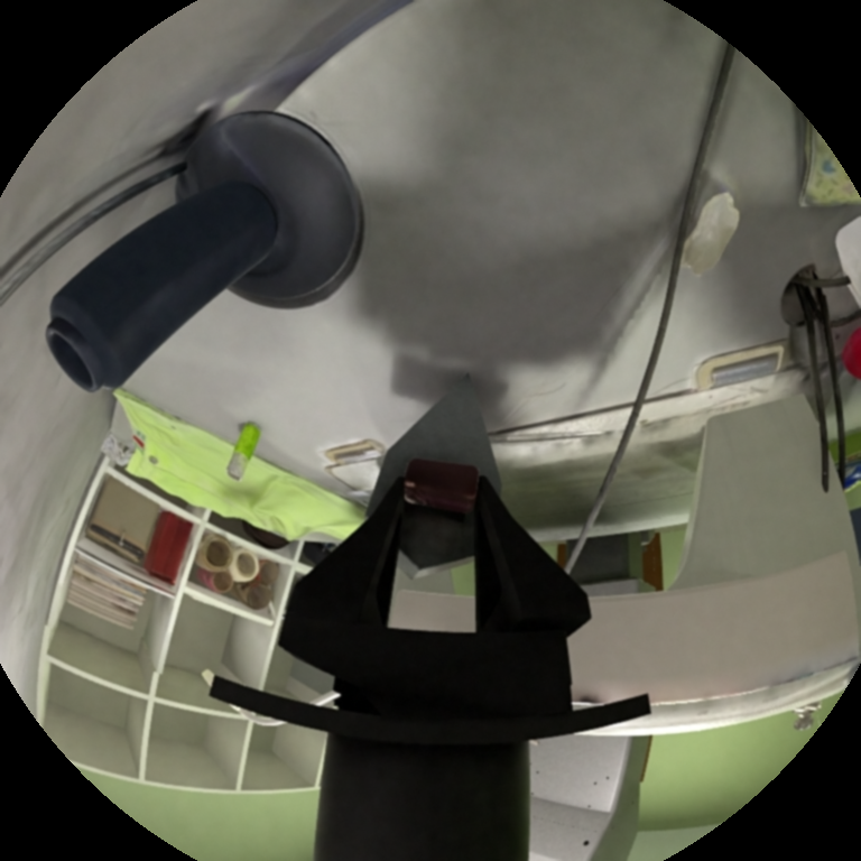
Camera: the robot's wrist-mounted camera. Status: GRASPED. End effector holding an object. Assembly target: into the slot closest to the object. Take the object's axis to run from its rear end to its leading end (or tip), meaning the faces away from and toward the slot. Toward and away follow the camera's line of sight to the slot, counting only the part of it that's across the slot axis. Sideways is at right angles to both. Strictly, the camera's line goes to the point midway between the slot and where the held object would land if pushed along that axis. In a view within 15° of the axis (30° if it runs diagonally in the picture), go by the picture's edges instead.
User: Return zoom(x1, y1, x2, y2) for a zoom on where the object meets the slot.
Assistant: zoom(380, 440, 510, 570)
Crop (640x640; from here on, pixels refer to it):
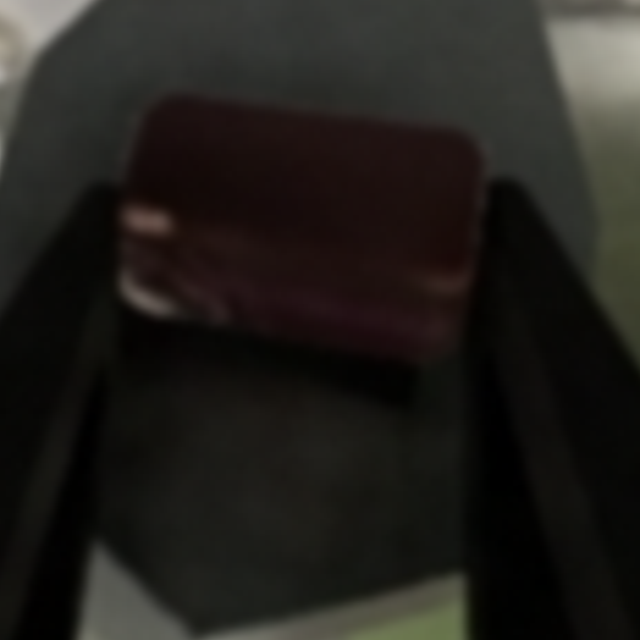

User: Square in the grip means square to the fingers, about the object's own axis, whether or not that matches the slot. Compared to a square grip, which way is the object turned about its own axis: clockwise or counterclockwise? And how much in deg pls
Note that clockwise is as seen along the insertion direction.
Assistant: Clockwise, 9°

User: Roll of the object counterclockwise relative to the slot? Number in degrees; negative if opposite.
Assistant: 1

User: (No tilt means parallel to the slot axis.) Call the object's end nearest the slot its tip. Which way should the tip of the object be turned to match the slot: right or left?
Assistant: Left

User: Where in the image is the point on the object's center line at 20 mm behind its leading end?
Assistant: (278, 185)

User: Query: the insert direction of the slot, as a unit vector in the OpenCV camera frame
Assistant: [-0.17, 0.52, 0.83]

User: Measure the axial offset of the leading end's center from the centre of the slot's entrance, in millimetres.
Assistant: 5 mm

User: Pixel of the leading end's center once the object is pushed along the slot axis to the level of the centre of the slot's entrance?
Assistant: (287, 293)

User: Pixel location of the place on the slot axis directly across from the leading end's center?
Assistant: (295, 277)
